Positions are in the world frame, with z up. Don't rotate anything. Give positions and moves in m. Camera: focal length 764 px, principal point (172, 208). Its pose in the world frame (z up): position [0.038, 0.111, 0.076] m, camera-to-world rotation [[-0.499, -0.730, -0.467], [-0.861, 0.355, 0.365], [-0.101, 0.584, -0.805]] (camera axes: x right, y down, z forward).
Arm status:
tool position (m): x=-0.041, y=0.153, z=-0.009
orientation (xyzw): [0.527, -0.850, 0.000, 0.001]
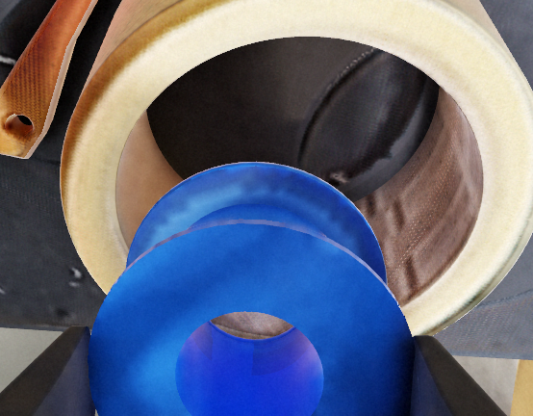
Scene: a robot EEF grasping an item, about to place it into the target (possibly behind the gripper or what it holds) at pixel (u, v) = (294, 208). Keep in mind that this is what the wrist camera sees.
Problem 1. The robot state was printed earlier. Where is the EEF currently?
x=-0.041, y=0.153, z=-0.009
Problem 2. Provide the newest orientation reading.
[0.527, -0.850, 0.000, 0.001]
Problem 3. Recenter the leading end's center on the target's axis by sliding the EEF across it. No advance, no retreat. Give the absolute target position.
x=-0.044, y=0.145, z=-0.009
